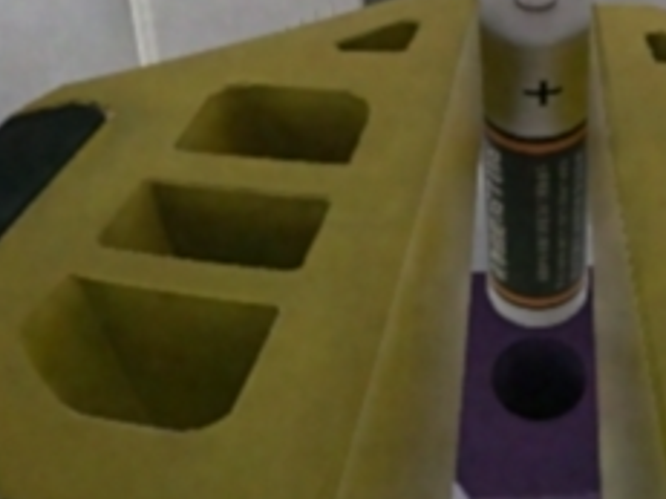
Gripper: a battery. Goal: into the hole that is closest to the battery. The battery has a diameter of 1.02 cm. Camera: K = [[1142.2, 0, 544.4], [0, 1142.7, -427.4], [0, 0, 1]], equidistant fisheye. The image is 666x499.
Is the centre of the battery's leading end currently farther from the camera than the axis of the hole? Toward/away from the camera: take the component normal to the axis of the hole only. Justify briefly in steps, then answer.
Leading end at [537, 290], hole at [539, 378]
Gap along the axis ≈ 21.1 mm
Pushed straight in, it lands at [538, 352]
Its miss has a component of 25.3 px farther from the camera
Scale that way ≈ 7.35 px/mm
Offset = 25.3 / 7.35 = 3.4 mm
Answer: Yes
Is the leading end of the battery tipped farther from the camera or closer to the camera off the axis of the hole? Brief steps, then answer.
Leading end at [537, 290]
30 mm back along its center line: [536, 110]
If it were straight, that would be at [537, 161]
The difference has a component of 54.2 px farther from the camera
At about 9.63 px/mm, that's 54.2 / 9.63 = 5.6 mm
Its tail end leans asin(5.6 / 30) = 11° that way, so its leading end points closer to the camera
Answer: Closer
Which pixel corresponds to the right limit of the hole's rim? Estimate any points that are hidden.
[587, 377]
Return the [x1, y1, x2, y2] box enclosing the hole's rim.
[490, 336, 587, 421]
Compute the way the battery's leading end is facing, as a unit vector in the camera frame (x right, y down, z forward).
[0.00, 0.93, 0.36]
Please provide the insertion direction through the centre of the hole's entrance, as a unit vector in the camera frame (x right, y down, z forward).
[0.00, 0.85, 0.52]
